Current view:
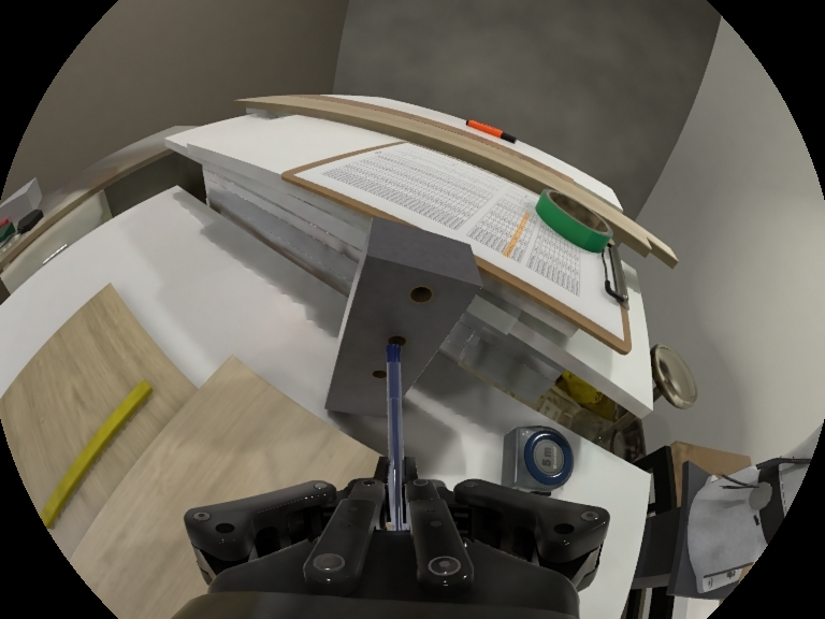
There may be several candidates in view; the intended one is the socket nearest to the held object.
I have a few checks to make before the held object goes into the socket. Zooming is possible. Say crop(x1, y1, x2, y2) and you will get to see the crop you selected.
crop(320, 310, 430, 420)
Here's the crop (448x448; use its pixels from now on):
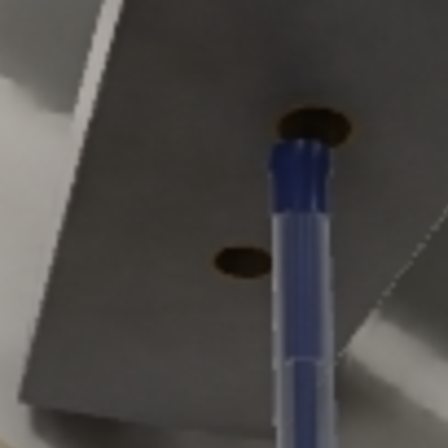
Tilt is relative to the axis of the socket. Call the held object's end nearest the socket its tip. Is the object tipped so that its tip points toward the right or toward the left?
Its tip points toward the left.
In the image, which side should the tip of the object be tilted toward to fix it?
Right
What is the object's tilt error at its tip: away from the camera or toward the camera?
The tip is off by 16° toward the camera.
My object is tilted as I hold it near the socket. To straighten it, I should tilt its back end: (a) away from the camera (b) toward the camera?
b
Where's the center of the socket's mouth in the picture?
(314,129)
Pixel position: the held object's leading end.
(299,151)
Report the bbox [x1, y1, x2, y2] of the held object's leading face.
[267, 139, 331, 162]
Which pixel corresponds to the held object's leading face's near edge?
(299,139)
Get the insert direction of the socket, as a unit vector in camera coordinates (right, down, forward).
[-0.03, -0.72, 0.69]
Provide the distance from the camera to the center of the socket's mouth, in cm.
17.3 cm
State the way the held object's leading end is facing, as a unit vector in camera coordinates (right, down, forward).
[-0.04, -0.88, 0.47]
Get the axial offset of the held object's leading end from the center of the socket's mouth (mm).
6
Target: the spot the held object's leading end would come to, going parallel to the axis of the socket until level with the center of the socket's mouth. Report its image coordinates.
(300,119)
